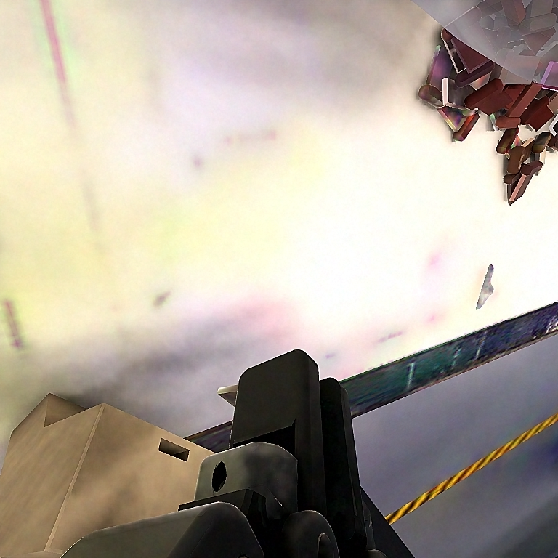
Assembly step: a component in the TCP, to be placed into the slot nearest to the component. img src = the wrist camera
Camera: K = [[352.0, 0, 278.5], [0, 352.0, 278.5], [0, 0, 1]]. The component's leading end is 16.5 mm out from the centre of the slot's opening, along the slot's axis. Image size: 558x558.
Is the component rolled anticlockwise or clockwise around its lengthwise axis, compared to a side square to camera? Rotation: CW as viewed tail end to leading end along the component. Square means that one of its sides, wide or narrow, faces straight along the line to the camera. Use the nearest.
clockwise
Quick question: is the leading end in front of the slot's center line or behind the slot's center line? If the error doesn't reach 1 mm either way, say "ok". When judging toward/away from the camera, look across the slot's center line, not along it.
behind
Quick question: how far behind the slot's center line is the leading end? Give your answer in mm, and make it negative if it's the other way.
+9
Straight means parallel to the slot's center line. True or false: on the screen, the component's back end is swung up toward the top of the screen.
False
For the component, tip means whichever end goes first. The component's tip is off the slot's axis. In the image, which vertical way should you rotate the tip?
Down
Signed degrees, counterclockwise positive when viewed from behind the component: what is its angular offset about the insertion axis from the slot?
-5
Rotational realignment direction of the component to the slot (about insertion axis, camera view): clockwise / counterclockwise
counterclockwise
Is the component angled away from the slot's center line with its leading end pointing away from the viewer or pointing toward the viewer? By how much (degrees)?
3° away
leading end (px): [227, 398]
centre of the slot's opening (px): [174, 450]
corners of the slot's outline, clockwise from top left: [161, 437], [189, 450], [187, 462], [158, 450]
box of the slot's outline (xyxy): [158, 437, 189, 462]
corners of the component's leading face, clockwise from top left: [218, 387], [238, 403], [236, 409], [216, 393]
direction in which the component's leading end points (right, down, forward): [-0.82, 0.28, 0.50]
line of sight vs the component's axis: 48°
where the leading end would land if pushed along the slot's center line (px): [190, 411]
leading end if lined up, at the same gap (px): [214, 438]
